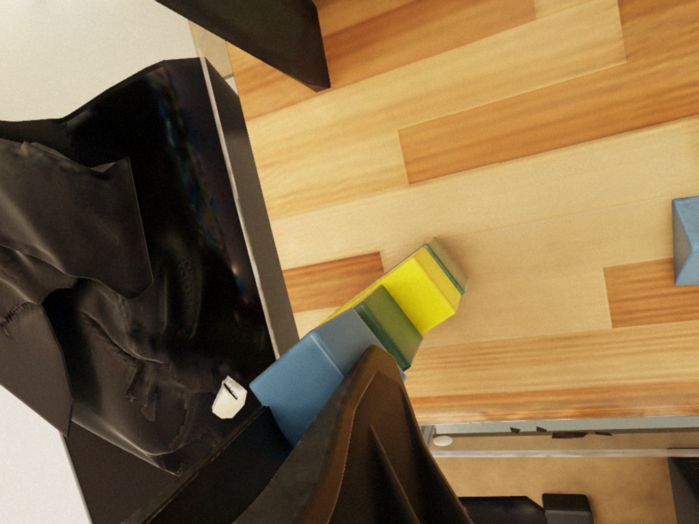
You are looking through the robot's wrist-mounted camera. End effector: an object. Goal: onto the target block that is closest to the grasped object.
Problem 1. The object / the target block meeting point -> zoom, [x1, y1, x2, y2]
[260, 280, 450, 470]
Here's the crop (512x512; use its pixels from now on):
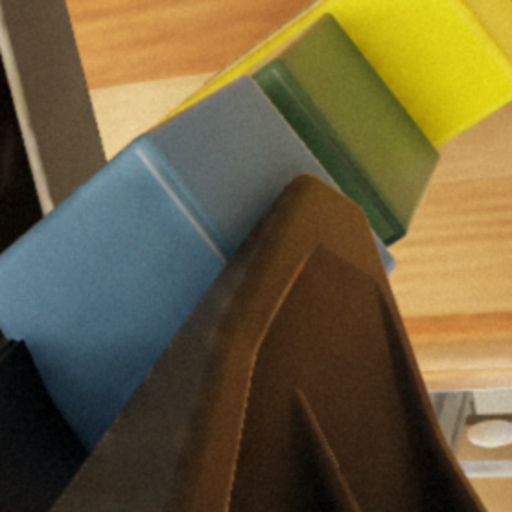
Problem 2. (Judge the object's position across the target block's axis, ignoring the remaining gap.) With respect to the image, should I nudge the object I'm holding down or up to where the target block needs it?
down
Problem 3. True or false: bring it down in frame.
True
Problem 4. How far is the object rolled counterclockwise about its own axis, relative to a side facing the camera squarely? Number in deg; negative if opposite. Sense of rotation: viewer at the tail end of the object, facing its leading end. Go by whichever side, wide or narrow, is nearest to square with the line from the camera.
-4
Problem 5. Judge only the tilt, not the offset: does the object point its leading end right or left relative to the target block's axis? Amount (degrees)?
4° right
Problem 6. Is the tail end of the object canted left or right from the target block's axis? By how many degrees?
4° left
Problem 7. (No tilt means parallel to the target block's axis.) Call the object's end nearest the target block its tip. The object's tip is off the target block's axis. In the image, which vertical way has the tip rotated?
Down
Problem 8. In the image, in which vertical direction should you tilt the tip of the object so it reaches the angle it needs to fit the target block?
Up
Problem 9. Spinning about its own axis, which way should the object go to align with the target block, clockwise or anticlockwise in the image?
It should go clockwise.
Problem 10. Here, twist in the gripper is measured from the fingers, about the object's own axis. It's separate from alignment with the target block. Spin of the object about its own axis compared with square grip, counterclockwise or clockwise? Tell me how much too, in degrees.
13° counterclockwise
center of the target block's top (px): (260, 202)
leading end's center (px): (240, 228)
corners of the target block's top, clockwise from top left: (120, 170), (274, 57), (410, 236), (246, 338)
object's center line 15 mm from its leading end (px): (190, 275)
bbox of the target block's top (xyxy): [120, 57, 410, 338]
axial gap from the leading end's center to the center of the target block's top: 11.9 mm
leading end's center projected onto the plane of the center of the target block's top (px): (269, 191)
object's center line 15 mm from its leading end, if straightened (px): (197, 283)
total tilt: 5°
